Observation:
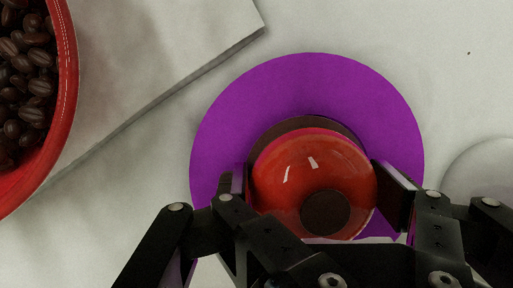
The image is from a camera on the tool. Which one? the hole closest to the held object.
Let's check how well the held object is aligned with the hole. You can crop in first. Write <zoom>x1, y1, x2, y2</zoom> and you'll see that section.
<zoom>170, 20, 420, 270</zoom>
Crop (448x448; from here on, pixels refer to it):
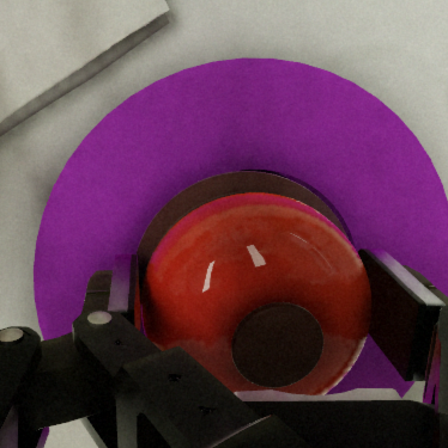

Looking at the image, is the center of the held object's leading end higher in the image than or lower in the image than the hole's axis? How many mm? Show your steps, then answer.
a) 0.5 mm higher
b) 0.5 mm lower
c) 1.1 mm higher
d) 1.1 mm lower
Leading end at (240,280), hole at (251,279)
Gap along the axis ≈ 4.1 mm
Pushed straight in, it lands at (237,276)
Its miss has a component of 3.2 px toward the top of the picture
Scale that way ≈ 2.93 px/mm
Offset = 3.2 / 2.93 = 1.1 mm
=> c

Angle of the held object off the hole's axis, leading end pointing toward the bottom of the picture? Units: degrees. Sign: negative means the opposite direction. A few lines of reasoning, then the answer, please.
Leading end at (240,280)
30 mm back along its center line: (262,320)
If it were straight, that would be at (267,308)
The difference has a component of 11.6 px toward the bottom of the picture
At about 3.59 px/mm, that's 11.6 / 3.59 = 3.2 mm
Its rear end leans asin(3.2 / 30) = 6° that way, so its leading end points toward the top of the picture
=> -6

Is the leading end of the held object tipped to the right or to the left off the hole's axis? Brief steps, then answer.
Leading end at (240,280)
30 mm back along its center line: (262,320)
If it were straight, that would be at (267,308)
The difference has a component of 4.4 px to the left
At about 3.67 px/mm, that's 4.4 / 3.67 = 1.2 mm
Its rear end leans asin(1.2 / 30) = 2° that way, so its leading end points to the right
=> right

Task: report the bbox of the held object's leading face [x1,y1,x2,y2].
[132, 170, 348, 378]

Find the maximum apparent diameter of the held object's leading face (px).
219

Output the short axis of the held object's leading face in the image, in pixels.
204

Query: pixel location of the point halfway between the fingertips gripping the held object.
(242,272)

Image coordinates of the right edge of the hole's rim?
(358,277)

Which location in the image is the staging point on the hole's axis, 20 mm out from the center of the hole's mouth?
(269,297)

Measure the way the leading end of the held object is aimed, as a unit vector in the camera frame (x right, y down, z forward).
[-0.04, -0.26, 0.97]

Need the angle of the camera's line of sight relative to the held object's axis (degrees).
24
